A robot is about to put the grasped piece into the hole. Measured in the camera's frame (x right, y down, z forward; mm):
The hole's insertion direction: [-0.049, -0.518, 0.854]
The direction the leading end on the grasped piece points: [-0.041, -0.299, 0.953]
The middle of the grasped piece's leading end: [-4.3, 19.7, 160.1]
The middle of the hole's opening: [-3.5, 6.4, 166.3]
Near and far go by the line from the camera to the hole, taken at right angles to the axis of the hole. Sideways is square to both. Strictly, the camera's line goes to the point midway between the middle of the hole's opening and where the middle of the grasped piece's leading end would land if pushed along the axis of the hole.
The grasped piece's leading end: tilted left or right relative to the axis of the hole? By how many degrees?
0°

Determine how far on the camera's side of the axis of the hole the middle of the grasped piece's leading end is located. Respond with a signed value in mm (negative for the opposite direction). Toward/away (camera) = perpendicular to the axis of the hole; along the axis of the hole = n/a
-8.1

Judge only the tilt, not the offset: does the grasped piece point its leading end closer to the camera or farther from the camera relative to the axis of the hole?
farther

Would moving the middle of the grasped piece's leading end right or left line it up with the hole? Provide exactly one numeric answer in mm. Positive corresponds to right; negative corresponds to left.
1.6
